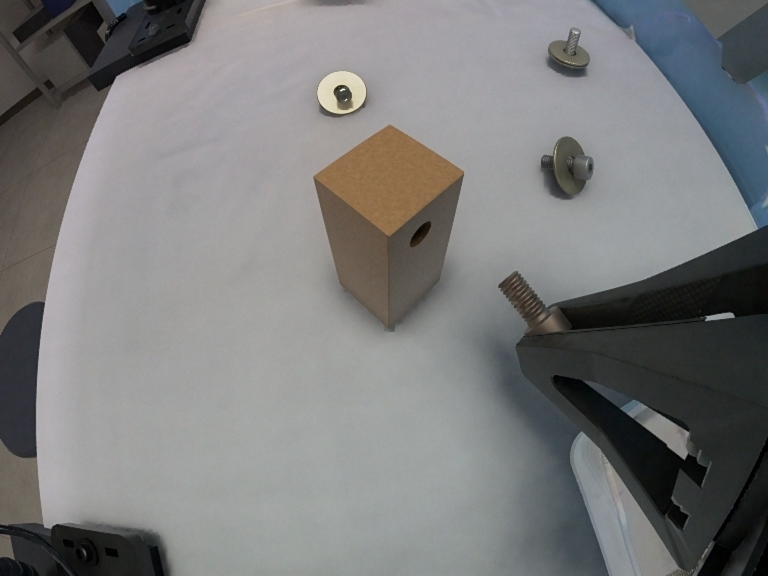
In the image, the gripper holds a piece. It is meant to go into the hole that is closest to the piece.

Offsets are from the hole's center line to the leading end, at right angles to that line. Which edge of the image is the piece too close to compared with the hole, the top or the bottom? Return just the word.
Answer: top

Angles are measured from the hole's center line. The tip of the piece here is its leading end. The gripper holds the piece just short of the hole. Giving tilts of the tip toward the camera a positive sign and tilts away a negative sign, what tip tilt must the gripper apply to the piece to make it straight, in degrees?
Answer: -7°

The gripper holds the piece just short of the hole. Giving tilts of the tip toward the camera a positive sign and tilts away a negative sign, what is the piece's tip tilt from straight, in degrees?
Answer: +7°

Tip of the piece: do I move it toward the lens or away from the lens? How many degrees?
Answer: Away from the lens, 7°

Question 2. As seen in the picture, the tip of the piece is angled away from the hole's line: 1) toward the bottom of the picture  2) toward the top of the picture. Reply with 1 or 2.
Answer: 2

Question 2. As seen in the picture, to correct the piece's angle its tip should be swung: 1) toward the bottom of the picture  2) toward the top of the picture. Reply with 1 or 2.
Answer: 1

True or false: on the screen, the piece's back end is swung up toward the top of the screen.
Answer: False
